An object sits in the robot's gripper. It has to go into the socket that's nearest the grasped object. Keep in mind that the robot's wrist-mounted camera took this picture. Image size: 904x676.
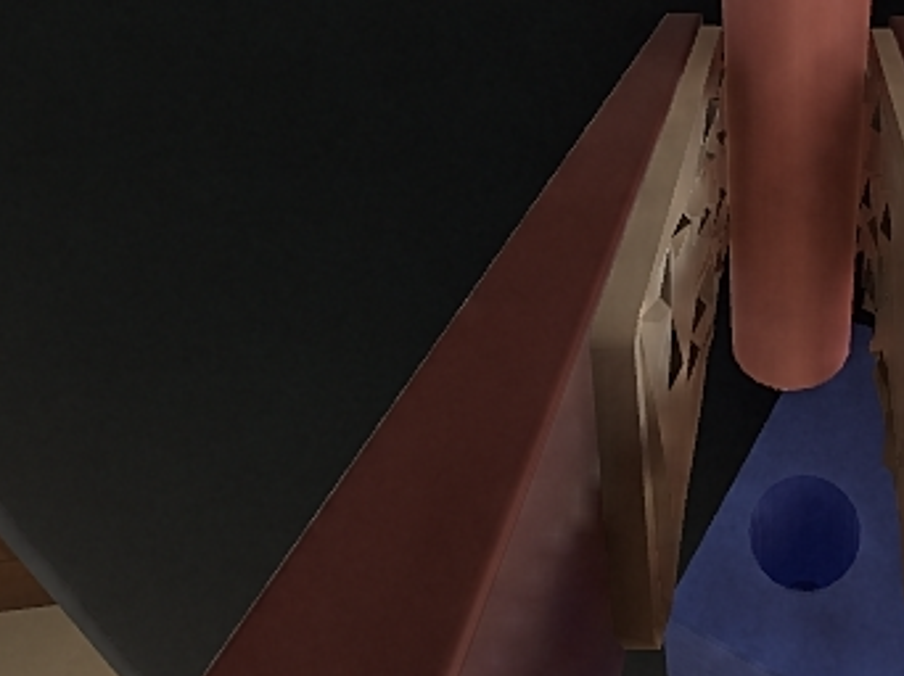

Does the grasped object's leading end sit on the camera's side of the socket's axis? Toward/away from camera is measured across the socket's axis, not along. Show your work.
Leading end at [791, 351], socket at [804, 528]
Gap along the axis ≈ 31.0 mm
Pushed straight in, it lands at [790, 544]
Its miss has a component of 15.9 px towards the camera
Scale that way ≈ 8.41 px/mm
Offset = 15.9 / 8.41 = 1.9 mm
=> Yes
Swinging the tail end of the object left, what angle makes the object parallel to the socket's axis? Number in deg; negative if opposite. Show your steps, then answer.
Leading end at [791, 351]
30 mm back along its center line: [795, 102]
If it were straight, that would be at [791, 103]
The difference has a component of 3.9 px right
At about 10.74 px/mm, that's 3.9 / 10.74 = 0.4 mm
Its tail end leans asin(0.4 / 30) = 1° that way, so its leading end points left
=> 1
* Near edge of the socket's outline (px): [805, 591]
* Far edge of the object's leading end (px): [791, 308]
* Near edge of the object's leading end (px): [790, 401]
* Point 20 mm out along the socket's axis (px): [806, 411]
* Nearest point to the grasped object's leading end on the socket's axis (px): [806, 337]
